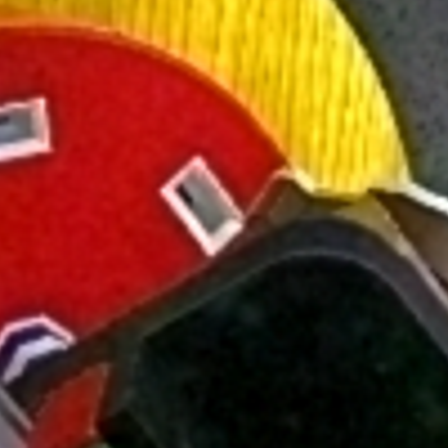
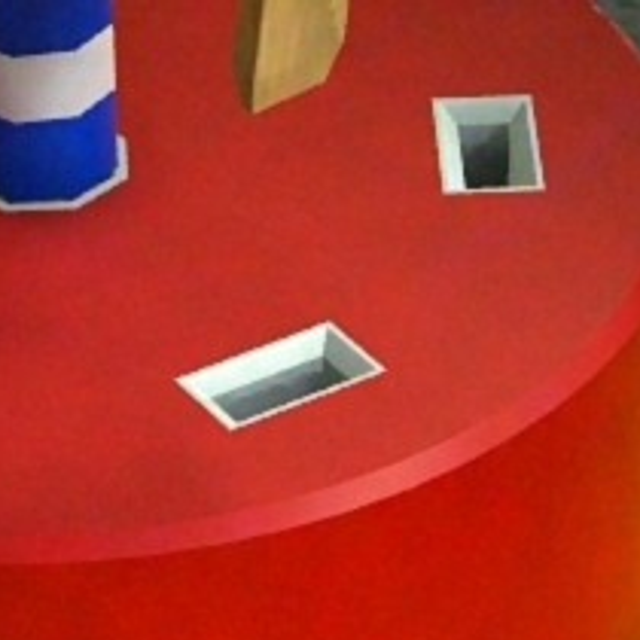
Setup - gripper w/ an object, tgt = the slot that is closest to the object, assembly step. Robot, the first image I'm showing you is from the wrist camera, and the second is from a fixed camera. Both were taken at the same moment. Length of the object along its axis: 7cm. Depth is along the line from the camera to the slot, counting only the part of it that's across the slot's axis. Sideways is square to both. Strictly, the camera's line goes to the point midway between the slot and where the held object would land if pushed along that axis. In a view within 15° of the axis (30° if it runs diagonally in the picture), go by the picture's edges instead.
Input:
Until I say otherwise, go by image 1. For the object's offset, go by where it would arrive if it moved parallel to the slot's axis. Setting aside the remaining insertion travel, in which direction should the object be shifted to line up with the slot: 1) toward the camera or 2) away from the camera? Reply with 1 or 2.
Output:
2

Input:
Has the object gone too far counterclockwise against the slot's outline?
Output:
Yes

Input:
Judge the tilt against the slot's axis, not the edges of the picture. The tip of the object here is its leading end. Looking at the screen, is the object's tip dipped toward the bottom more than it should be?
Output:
Yes
